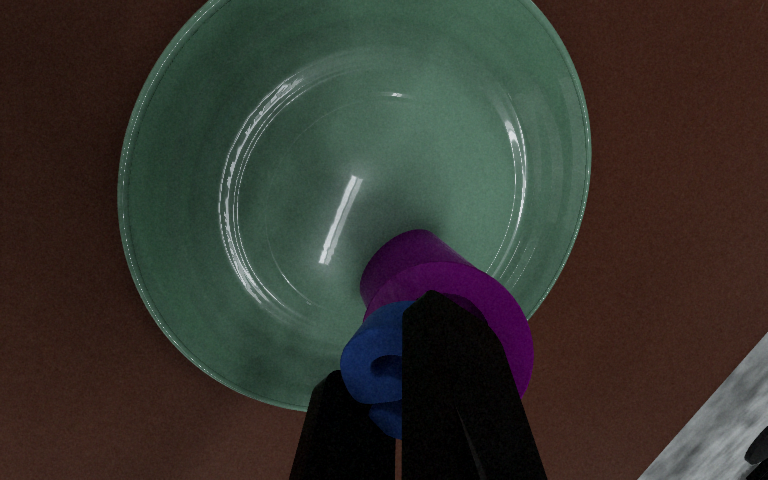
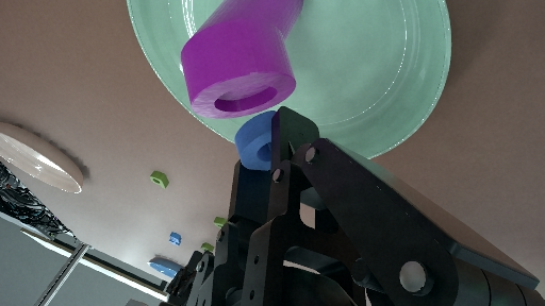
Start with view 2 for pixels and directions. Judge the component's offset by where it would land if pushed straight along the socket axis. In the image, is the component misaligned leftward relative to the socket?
No

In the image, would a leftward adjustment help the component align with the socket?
Yes

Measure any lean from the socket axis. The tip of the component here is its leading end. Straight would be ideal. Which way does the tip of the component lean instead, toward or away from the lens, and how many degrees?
Away from the lens, 23°

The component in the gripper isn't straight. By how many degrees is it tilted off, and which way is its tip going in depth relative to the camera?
23°, tip away from the camera

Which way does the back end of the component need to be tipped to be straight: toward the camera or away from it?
The back end needs to be tipped away from the camera.

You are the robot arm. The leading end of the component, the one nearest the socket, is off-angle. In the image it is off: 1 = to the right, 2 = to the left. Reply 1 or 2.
2

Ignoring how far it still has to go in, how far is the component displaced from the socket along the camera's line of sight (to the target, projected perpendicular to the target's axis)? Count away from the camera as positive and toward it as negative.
+1.7 mm

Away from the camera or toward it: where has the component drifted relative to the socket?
Away from it
